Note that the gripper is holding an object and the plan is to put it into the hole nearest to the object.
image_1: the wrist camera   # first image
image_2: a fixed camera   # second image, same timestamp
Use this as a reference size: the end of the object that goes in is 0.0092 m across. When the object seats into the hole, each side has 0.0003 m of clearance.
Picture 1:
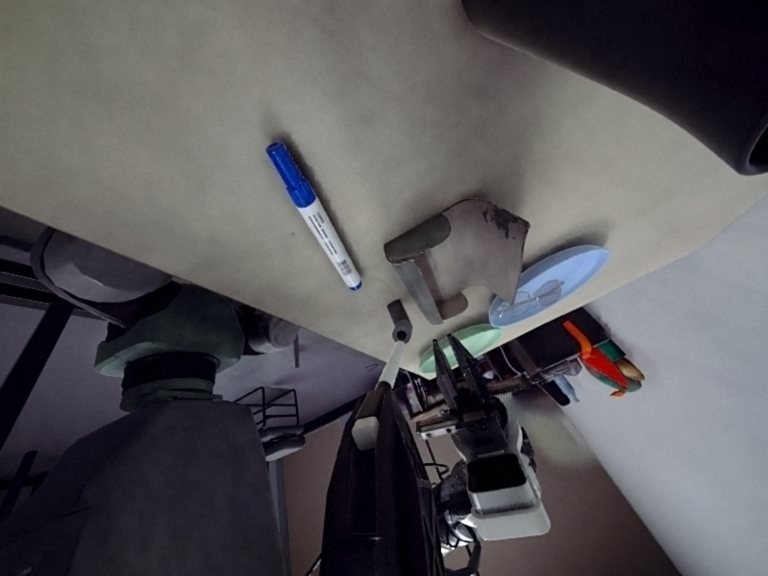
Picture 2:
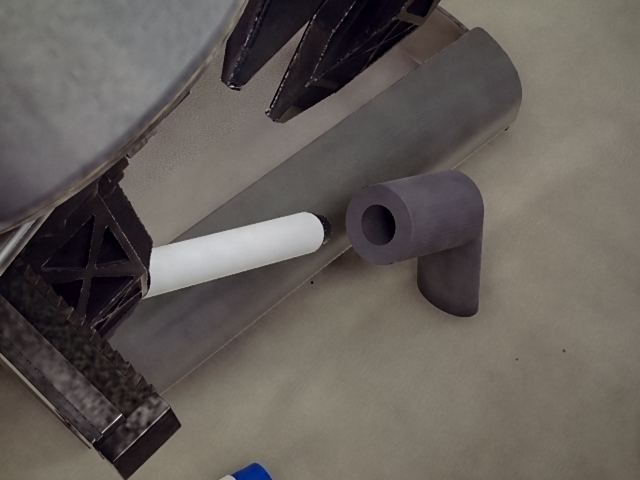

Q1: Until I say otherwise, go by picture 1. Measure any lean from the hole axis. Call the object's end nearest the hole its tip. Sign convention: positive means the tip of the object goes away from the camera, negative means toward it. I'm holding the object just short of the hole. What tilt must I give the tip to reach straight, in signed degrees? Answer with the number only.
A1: 5
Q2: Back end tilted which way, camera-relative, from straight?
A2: Away from the camera.
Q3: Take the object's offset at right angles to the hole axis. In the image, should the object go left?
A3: Yes
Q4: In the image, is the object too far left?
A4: No
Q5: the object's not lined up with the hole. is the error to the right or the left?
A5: to the right
